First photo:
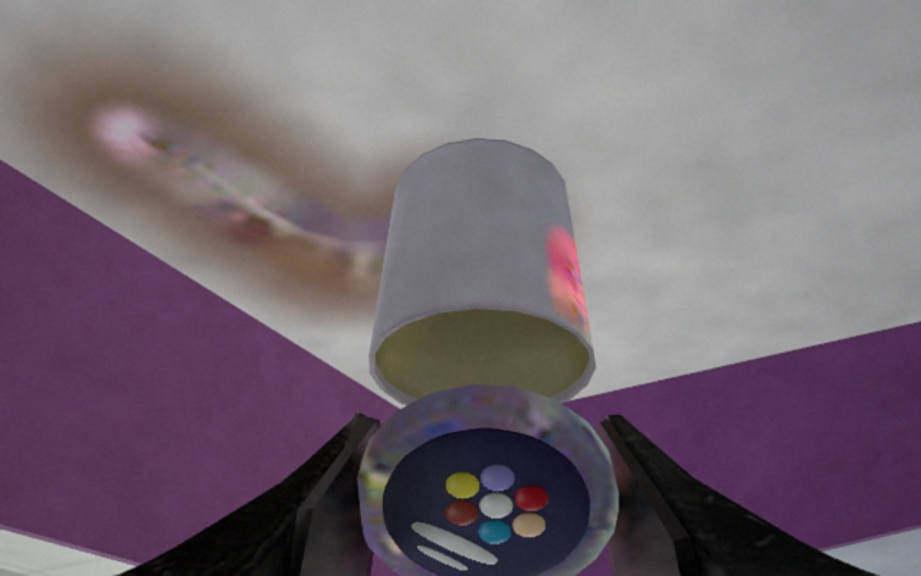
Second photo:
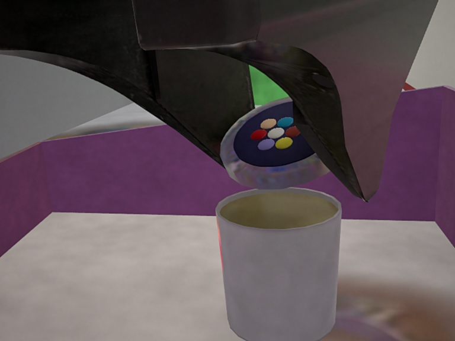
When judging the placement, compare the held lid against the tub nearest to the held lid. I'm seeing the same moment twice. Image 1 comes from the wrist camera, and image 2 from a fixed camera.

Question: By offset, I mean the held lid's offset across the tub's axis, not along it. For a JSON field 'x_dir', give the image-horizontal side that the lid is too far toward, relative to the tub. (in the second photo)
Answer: right

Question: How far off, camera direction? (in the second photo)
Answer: 7.5 mm too far from the camera.

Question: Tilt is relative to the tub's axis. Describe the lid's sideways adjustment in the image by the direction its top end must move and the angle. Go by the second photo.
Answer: Right, 13.8°

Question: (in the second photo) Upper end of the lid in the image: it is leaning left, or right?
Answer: left

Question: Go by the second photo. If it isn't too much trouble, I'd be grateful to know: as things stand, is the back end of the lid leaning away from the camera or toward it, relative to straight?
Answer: Toward

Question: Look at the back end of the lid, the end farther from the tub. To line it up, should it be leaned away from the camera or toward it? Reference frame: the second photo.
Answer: Away
